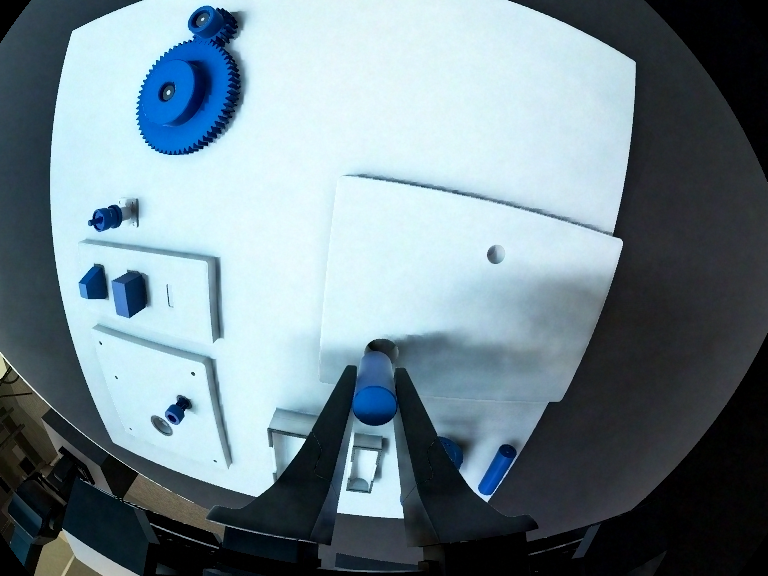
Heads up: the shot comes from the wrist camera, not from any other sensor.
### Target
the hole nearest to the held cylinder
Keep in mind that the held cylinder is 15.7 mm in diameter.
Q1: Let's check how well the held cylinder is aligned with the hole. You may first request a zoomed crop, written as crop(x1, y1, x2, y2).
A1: crop(290, 310, 460, 480)
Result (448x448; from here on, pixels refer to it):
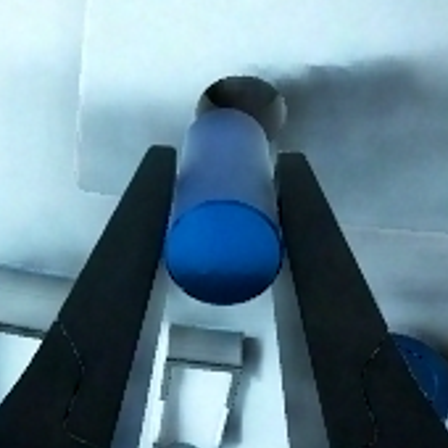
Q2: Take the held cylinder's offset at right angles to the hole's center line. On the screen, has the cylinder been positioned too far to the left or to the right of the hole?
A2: It has been positioned too far to the left.
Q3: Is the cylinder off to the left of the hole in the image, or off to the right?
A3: It's off to the left.
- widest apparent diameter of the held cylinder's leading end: 84 px
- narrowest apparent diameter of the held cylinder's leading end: 79 px
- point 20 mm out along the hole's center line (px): (240, 177)
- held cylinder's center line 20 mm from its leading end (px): (224, 183)
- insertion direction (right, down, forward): [0.00, -0.34, 0.94]
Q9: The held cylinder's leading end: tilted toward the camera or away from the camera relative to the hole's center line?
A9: away
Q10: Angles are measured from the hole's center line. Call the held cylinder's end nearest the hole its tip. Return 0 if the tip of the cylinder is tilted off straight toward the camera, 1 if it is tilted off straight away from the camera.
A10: 1
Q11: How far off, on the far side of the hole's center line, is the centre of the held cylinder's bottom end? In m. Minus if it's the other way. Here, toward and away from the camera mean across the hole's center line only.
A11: 0.005
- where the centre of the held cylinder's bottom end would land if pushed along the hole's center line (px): (226, 135)
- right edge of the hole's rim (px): (285, 115)
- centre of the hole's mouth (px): (241, 114)
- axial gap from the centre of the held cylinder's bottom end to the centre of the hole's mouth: 0.004 m
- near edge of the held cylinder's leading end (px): (226, 107)
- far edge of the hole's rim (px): (239, 151)
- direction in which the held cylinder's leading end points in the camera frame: [-0.02, -0.05, 1.00]
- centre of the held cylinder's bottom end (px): (225, 147)
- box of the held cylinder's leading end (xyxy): [183, 107, 267, 186]
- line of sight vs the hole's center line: 32°
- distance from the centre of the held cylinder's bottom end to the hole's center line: 0.006 m
